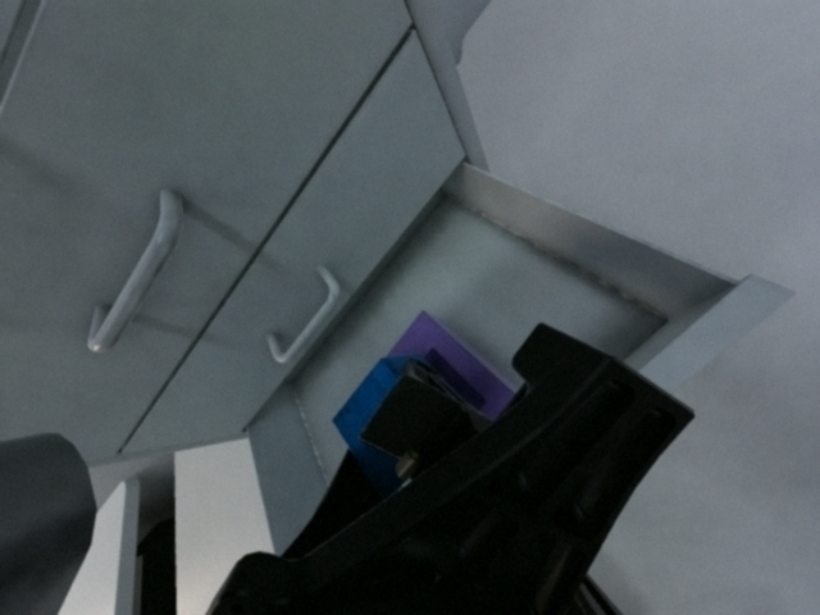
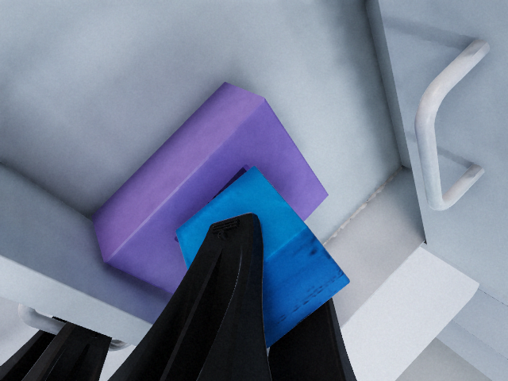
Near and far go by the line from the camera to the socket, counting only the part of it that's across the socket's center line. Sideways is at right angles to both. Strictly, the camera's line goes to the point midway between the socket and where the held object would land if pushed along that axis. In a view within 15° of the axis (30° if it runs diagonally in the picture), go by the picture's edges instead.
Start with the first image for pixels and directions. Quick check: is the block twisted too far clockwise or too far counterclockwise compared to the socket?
clockwise
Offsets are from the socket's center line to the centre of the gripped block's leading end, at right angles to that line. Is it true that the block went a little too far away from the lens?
Yes
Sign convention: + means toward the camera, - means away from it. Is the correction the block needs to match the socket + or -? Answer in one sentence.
The correction is +.
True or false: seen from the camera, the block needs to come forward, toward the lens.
True
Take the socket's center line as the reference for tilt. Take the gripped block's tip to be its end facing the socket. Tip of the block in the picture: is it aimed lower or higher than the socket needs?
higher
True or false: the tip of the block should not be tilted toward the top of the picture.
True
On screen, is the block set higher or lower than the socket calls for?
lower
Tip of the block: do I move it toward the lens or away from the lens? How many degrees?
Toward the lens, 3°
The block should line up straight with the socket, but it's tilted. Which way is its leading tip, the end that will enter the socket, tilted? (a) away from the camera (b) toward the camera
a
